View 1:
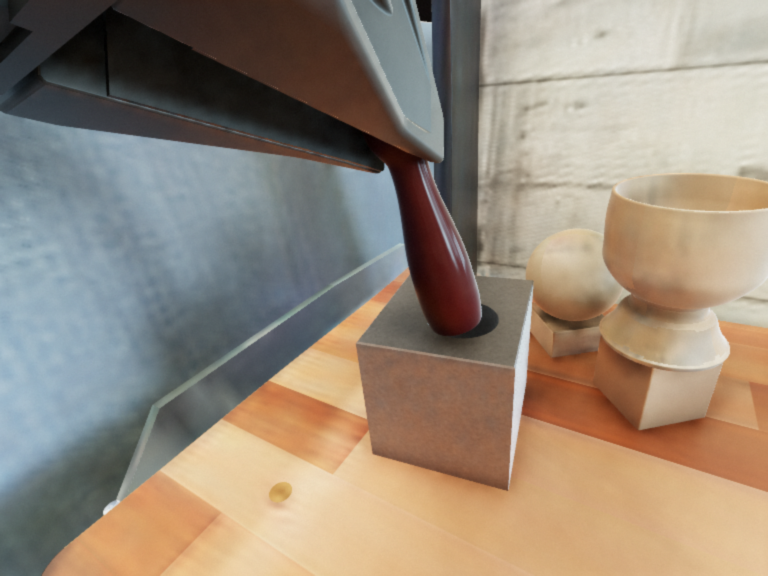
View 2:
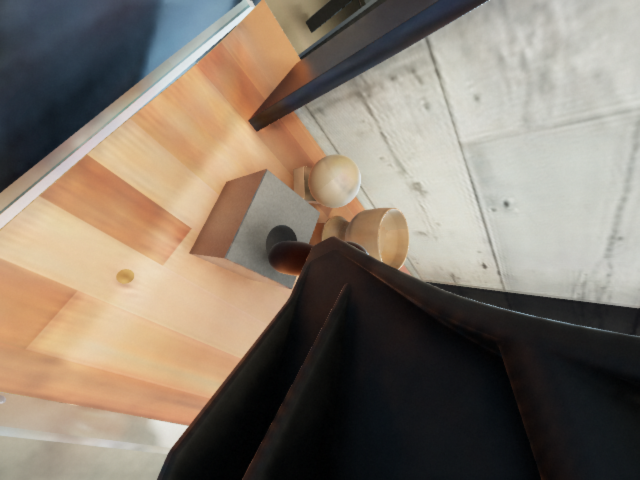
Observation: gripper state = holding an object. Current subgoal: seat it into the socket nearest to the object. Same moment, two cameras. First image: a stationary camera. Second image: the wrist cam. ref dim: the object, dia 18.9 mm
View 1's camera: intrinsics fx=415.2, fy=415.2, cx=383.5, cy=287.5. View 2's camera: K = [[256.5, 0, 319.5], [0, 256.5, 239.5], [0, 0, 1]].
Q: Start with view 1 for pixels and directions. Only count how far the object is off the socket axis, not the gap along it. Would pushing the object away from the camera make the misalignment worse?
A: No
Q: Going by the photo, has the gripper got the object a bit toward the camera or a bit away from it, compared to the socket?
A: A bit toward the camera, 7.8 mm.
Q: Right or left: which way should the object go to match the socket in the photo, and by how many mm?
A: Right, 2.1 mm
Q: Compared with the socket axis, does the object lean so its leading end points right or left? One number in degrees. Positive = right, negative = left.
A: 13
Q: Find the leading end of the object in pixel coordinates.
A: (456, 321)
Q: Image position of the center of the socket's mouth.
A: (462, 318)
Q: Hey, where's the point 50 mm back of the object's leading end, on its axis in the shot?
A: (411, 173)
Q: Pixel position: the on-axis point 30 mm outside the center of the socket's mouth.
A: (461, 236)
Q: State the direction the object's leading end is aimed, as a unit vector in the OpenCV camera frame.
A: [0.32, 0.85, 0.42]
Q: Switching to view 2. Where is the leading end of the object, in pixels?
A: (281, 256)
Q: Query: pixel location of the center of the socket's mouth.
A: (282, 244)
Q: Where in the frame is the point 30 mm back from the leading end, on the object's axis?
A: (305, 259)
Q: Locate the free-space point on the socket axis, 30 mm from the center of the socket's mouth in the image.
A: (316, 245)
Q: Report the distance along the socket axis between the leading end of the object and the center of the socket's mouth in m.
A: 0.0036 m
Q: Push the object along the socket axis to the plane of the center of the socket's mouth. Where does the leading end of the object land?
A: (277, 256)
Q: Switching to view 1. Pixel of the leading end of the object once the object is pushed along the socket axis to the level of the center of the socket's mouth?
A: (456, 330)
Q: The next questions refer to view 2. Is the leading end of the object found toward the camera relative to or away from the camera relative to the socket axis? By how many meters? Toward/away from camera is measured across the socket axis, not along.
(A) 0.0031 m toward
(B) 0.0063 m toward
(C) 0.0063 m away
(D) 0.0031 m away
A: A
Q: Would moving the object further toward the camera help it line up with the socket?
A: No
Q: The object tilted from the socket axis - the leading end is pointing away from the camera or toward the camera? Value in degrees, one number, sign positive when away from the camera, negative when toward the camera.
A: 13
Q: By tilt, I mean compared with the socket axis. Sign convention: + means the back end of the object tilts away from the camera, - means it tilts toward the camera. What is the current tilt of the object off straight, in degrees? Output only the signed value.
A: -13
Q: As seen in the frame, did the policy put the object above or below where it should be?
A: Below
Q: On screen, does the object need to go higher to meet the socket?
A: Yes
